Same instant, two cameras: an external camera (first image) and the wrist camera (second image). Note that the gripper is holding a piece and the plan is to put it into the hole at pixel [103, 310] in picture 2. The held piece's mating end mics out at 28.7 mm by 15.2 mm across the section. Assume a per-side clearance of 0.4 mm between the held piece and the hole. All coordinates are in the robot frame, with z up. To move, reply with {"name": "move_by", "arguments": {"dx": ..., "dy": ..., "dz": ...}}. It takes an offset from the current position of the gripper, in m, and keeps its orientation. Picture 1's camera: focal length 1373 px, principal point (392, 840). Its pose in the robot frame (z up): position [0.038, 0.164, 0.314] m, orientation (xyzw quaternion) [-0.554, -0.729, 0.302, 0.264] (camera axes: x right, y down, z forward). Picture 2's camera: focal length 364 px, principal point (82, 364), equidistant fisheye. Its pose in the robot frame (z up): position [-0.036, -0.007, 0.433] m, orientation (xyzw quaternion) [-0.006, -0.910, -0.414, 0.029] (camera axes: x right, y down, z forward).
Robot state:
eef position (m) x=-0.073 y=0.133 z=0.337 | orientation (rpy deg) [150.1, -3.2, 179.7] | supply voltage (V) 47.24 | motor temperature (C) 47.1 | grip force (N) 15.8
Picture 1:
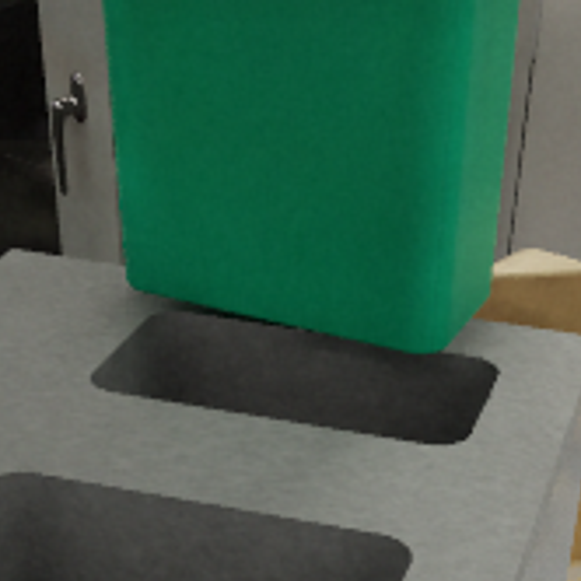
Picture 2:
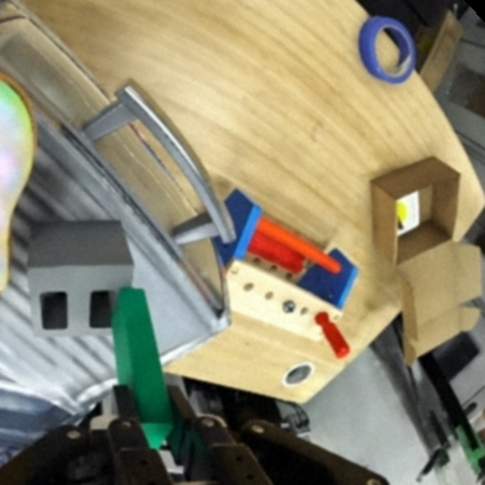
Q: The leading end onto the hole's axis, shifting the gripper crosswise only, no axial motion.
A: {"name": "move_by", "arguments": {"dx": 0.014, "dy": 0.003, "dz": 0.000}}
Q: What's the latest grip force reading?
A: 15.8 N
